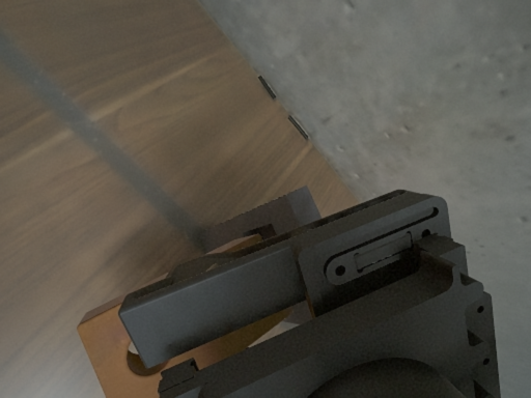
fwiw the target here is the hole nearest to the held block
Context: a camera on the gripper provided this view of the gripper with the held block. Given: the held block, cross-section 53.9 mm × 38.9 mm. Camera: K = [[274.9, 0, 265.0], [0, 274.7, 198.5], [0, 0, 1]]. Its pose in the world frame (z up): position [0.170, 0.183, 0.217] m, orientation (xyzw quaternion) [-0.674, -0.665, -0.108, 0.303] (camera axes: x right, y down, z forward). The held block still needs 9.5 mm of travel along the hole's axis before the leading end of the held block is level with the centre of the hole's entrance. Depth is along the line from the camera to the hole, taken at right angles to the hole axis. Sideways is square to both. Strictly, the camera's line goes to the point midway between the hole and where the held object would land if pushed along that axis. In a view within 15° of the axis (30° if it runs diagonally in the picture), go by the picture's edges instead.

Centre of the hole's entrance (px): (271, 263)
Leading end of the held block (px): (263, 272)
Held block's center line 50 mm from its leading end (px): (196, 312)
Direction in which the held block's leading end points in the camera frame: [0.79, -0.34, 0.52]
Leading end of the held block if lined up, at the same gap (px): (261, 269)
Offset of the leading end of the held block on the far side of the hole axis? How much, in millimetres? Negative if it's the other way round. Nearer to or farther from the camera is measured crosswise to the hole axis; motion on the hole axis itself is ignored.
0.0
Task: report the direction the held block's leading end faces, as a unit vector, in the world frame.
[-0.39, 0.92, 0.11]
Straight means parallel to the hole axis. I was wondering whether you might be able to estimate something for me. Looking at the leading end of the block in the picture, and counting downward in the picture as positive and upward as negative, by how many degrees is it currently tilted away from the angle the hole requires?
+3°
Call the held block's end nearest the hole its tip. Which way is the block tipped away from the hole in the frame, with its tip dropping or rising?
dropping
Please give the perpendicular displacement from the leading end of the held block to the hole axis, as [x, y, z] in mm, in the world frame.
[-1.5, -0.7, -0.4]
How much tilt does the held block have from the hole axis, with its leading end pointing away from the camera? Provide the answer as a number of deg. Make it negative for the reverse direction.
-6
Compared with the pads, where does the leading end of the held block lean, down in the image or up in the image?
Down
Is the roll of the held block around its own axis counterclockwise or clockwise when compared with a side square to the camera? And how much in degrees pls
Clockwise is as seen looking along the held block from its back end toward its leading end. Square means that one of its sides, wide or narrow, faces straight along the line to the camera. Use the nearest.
Clockwise, 14°
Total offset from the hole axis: 1.7 mm
